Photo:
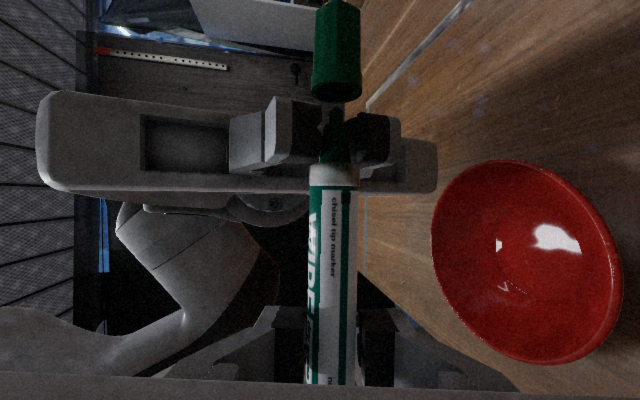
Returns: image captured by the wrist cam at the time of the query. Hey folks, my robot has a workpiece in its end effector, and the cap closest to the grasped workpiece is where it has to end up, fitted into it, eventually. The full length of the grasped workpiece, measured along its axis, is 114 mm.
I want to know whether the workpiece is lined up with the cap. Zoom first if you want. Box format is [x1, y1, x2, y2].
[250, 30, 400, 180]
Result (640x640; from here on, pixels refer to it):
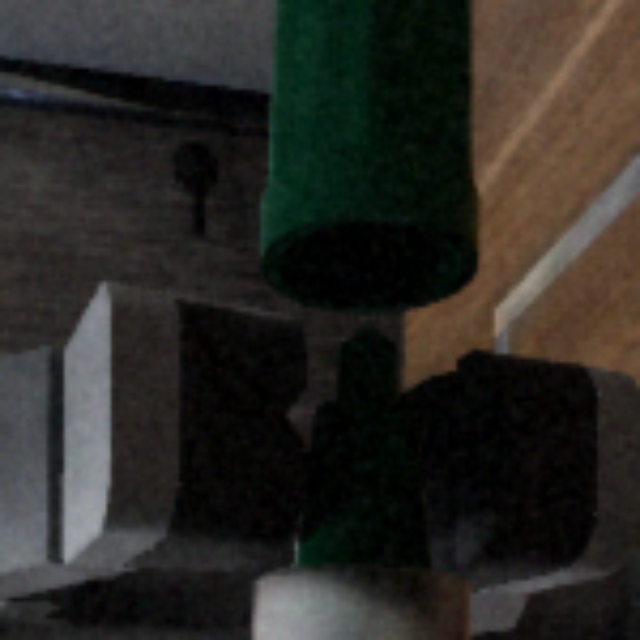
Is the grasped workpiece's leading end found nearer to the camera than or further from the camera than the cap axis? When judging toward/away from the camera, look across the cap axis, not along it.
nearer
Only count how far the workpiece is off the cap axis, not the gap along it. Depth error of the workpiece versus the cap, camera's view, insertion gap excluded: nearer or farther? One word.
nearer
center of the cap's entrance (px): (369, 268)
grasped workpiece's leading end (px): (367, 321)
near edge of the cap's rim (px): (369, 221)
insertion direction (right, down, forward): [0.01, -1.00, 0.02]
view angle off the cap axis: 65.0°
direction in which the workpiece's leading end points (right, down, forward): [0.02, -1.00, -0.02]
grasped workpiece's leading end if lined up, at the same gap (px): (368, 338)
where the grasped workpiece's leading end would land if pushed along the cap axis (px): (368, 249)
